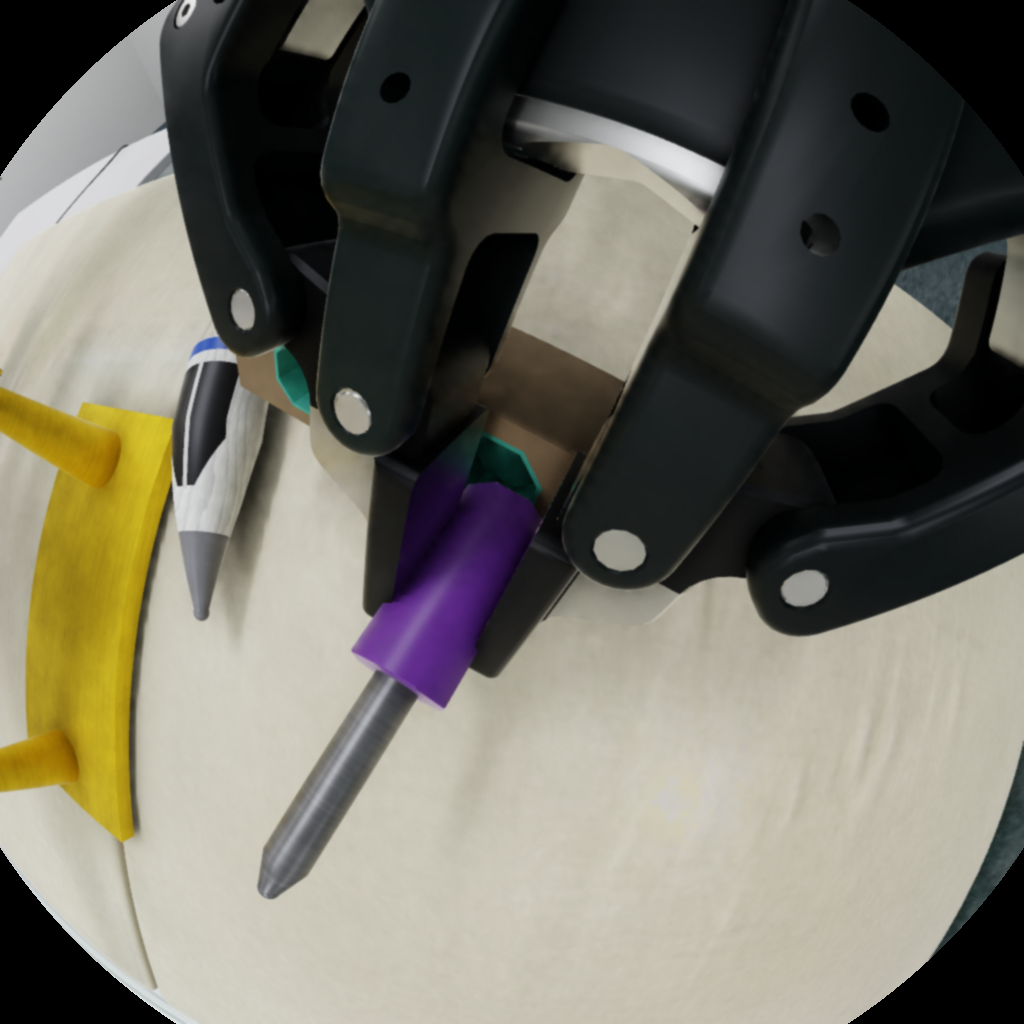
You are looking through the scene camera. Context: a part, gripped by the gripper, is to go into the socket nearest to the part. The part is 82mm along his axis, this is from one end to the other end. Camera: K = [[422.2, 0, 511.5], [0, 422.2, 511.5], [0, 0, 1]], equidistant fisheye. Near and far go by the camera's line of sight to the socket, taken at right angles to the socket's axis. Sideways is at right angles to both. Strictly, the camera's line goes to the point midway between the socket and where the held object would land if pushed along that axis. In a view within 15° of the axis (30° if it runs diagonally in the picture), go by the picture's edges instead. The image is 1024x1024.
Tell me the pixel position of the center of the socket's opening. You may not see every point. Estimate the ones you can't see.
[490, 478]
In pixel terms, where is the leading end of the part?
[504, 514]
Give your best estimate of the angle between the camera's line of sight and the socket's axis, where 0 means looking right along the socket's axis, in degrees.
47°
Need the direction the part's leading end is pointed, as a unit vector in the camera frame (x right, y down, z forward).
[0.44, -0.71, 0.54]
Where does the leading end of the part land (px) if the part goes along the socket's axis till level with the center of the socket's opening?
[512, 501]
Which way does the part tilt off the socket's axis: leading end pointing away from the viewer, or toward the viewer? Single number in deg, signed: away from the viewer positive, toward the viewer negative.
-8
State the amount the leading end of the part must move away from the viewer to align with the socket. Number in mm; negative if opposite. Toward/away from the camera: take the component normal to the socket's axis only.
-1.8
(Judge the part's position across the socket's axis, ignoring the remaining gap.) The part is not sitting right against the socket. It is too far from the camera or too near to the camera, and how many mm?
Too far from the camera, by 1.8 mm.
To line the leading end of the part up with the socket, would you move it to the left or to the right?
Left
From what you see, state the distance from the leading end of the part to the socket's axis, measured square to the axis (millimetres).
6.5 mm
